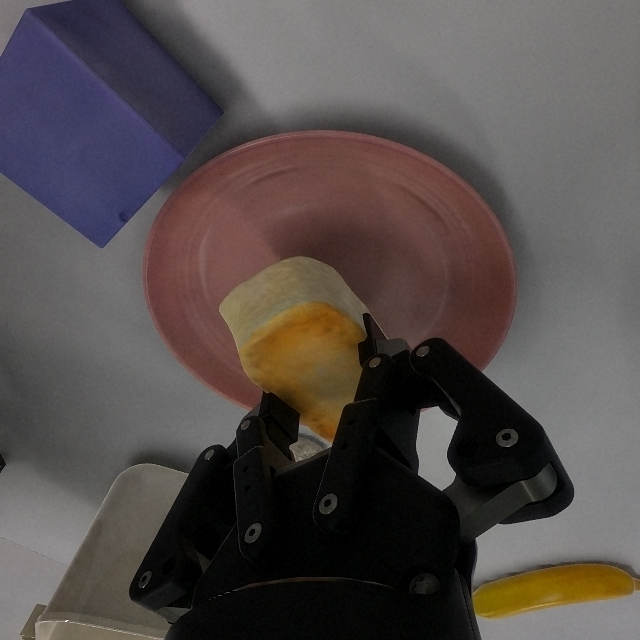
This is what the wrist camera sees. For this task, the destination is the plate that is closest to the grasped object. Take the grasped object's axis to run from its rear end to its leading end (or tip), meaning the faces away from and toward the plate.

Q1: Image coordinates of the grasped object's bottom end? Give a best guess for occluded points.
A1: [322, 338]

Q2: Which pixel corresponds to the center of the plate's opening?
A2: [325, 319]

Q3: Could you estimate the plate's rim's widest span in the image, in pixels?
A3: 365 px

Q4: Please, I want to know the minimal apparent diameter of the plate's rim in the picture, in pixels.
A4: 285 px

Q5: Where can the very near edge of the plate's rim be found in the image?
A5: [343, 138]

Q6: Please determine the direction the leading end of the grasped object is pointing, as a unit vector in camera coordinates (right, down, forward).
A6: [-0.15, -0.67, 0.73]

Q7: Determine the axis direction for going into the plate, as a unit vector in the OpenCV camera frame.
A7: [0.07, -0.65, 0.76]

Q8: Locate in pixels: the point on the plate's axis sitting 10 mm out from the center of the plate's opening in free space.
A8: [323, 331]

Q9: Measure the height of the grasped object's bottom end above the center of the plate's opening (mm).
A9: 16.2 mm

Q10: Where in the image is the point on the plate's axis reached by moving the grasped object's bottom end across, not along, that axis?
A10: [323, 339]

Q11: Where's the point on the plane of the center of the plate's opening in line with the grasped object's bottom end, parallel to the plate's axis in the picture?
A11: [324, 318]

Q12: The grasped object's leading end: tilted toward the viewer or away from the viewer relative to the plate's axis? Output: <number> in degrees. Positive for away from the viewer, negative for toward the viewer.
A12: -1

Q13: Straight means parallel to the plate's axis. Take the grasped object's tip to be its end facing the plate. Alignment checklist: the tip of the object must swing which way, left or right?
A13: right

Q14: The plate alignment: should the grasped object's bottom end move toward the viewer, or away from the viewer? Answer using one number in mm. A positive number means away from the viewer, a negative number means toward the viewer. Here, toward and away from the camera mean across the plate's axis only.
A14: 1.0
